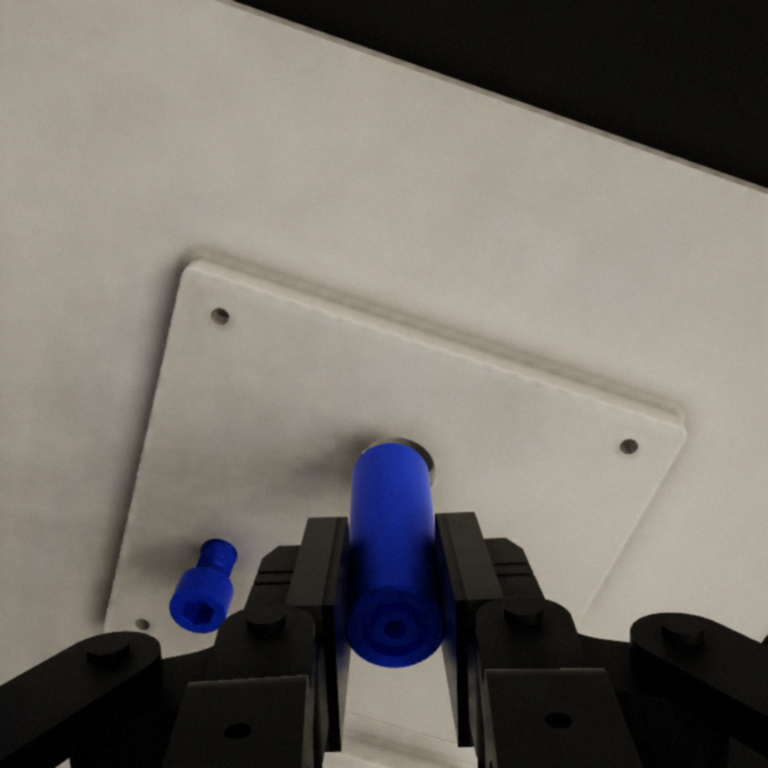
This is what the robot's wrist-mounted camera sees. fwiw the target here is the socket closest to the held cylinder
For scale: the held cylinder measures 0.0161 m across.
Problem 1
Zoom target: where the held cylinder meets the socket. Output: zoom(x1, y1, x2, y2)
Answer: zoom(170, 300, 580, 710)
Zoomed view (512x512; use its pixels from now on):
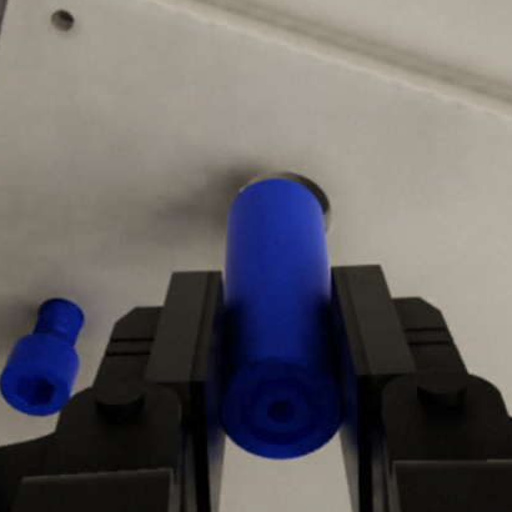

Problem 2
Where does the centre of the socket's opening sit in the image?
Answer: x=282, y=213

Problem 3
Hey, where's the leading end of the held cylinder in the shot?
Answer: x=275, y=220

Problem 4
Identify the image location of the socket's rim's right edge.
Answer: x=330, y=219

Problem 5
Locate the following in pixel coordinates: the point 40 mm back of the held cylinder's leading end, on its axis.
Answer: x=279, y=366

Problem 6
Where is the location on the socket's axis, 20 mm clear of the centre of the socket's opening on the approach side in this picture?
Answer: x=273, y=282

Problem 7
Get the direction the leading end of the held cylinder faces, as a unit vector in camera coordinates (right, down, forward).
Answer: [-0.01, -0.39, 0.92]

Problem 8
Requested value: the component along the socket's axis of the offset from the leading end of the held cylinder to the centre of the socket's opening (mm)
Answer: 10 mm

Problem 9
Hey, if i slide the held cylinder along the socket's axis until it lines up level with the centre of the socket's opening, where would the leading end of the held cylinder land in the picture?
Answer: x=279, y=187

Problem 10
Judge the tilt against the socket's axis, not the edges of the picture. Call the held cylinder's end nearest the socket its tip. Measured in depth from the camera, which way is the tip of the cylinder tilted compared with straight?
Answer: Away from the camera

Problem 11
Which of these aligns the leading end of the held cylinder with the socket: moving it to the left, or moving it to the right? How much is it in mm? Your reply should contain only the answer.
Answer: right, 1 mm

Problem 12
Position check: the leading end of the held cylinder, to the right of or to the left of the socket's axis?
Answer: left

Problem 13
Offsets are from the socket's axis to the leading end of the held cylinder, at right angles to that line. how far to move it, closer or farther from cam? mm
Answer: farther, 5 mm

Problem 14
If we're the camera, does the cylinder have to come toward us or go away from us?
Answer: away from us

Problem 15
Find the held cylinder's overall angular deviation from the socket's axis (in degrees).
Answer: 7°
